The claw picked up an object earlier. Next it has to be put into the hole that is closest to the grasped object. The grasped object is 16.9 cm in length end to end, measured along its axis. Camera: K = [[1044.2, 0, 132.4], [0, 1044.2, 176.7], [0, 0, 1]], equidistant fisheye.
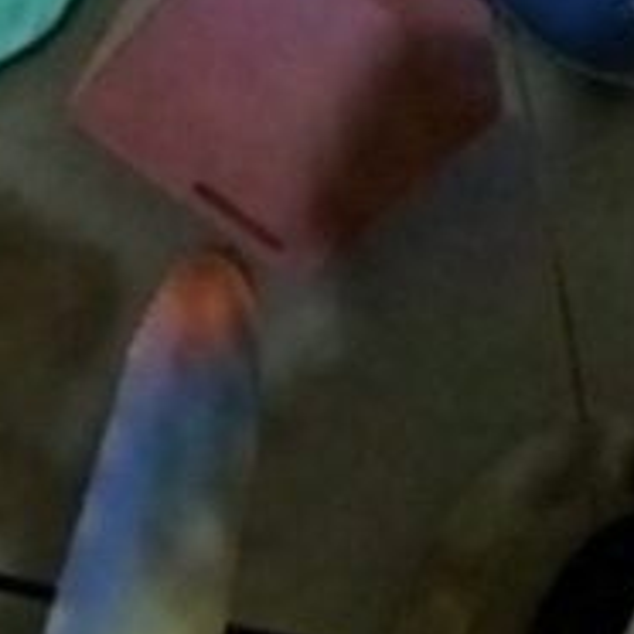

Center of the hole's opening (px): (239, 217)
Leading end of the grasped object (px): (225, 260)
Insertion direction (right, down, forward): [0.23, -0.57, 0.79]
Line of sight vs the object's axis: 40°
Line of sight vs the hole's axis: 38°
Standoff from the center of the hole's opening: 13 mm
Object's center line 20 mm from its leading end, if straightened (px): (196, 372)
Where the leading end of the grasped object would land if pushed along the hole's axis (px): (240, 201)
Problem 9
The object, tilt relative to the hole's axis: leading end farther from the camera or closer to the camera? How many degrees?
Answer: 0°
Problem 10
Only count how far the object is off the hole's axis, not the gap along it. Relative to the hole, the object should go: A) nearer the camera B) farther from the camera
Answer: B
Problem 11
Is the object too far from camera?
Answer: No
